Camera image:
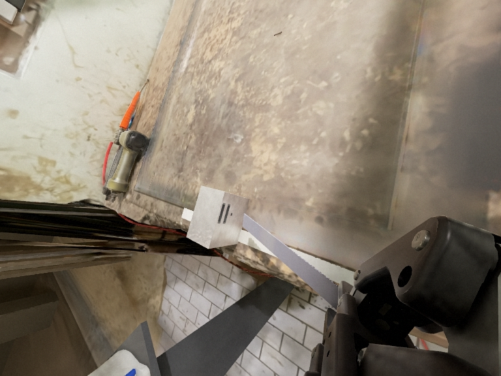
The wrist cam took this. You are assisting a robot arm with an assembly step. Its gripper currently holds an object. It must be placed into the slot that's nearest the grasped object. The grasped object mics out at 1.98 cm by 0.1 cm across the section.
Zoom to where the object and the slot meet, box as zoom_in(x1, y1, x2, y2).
zoom_in(210, 180, 330, 300)
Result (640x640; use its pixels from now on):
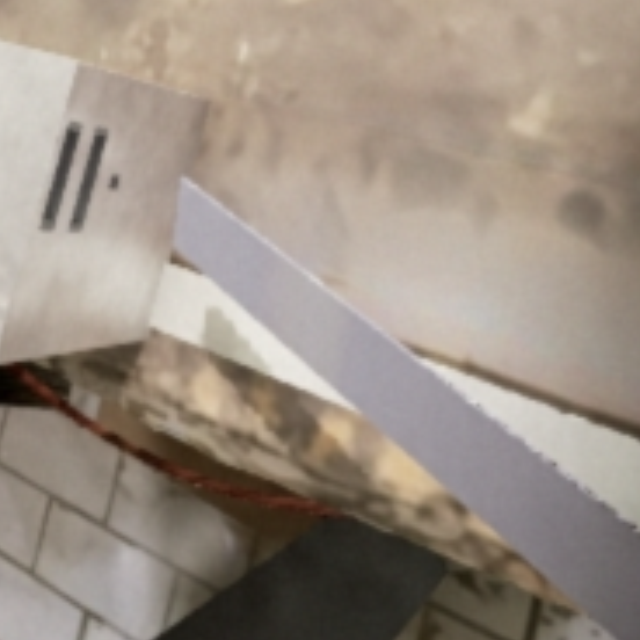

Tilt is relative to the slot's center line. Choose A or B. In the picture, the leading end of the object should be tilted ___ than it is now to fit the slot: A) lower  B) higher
A

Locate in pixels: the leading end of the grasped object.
x=178, y=212

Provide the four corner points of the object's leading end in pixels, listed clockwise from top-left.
x=180, y=177, x=184, y=176, x=176, y=245, x=172, y=246

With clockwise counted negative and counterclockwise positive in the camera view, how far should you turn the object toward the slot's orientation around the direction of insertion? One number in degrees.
-24°

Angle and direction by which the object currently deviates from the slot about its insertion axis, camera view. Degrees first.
24° counterclockwise

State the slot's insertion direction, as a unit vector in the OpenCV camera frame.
[-0.84, -0.18, 0.52]

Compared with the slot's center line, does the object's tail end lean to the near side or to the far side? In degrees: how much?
near side, 13°

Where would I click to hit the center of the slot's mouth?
x=88, y=179

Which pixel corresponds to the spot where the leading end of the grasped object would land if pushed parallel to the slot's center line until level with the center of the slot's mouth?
x=88, y=181

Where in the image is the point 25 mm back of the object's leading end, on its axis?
x=242, y=265

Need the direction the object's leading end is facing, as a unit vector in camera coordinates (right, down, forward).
[-0.61, -0.34, 0.72]

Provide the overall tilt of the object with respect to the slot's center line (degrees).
20°
